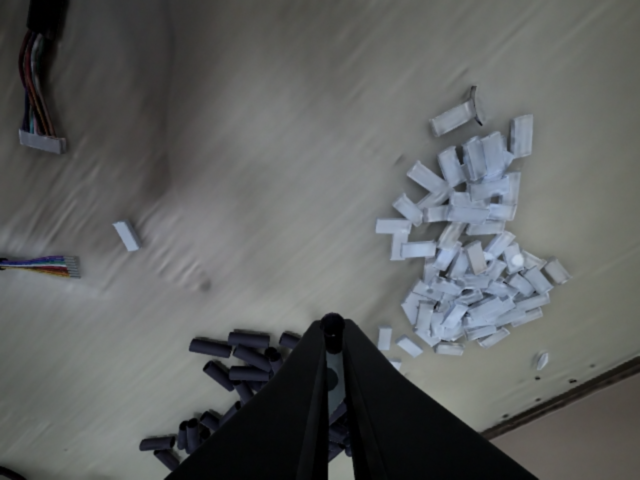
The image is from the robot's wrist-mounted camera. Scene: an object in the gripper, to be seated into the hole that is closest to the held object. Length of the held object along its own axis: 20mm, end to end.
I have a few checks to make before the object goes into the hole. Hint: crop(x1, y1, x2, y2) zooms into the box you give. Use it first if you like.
crop(290, 300, 430, 440)
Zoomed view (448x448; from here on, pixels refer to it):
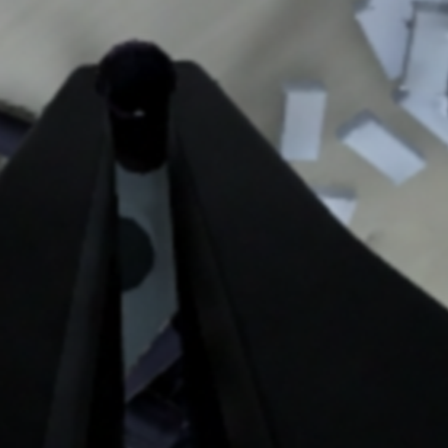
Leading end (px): (140, 139)
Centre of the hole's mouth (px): (114, 246)
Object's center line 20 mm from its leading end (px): (136, 80)
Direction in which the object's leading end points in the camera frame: [0.06, 0.55, 0.83]
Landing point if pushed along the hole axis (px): (140, 156)

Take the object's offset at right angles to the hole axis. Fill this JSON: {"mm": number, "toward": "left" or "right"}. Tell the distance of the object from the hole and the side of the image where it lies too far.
{"mm": 3, "toward": "right"}

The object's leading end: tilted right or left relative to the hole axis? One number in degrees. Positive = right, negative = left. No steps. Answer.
+1

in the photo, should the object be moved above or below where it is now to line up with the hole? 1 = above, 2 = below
2
